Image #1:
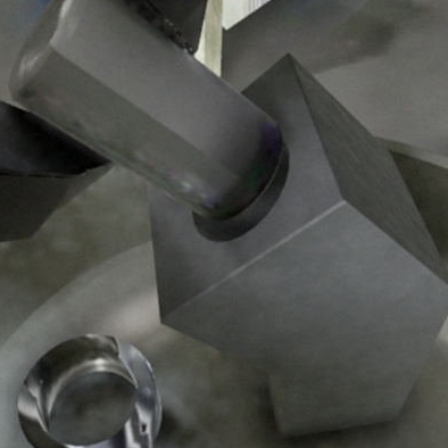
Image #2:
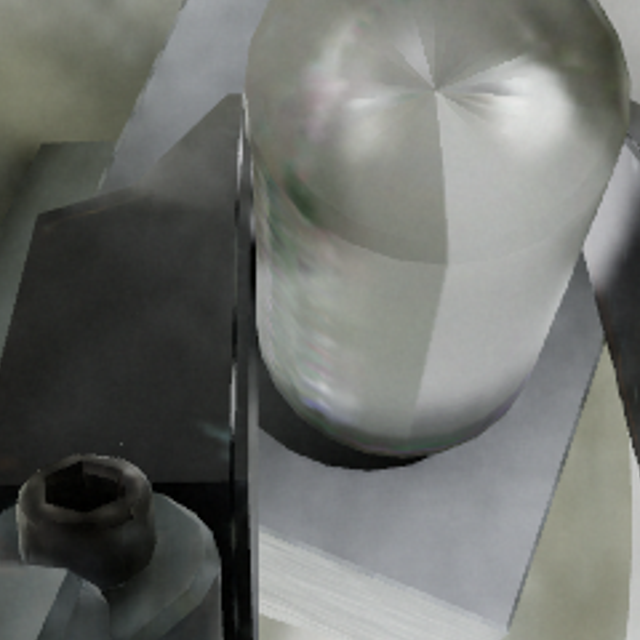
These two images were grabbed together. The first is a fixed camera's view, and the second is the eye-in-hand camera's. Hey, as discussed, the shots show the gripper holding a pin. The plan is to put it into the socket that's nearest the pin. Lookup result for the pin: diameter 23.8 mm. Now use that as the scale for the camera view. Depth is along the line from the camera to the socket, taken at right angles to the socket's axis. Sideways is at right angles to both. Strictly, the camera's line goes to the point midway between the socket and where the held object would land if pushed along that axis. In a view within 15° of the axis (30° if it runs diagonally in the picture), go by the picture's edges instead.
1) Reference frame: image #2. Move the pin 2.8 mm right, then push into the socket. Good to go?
No. That move goes the wrong way. Swing the pin's tail end 3° right and 3° to the near side, pivoting on its leading end. Shift the pin 2.8 mm left. Then push it straight in.
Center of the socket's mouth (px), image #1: (237,184)
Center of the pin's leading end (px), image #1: (240,170)
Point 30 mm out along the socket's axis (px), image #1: (130,107)
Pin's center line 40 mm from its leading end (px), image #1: (78,58)
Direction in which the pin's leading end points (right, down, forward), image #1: [0.74, 0.41, 0.53]
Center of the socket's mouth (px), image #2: (363,318)
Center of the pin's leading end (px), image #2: (397,321)
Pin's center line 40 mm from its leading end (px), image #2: (430,122)
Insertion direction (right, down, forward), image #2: [0.01, 0.39, 0.92]
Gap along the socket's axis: 2.5 mm
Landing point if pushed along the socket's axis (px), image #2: (394,329)
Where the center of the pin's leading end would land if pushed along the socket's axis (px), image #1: (248,176)
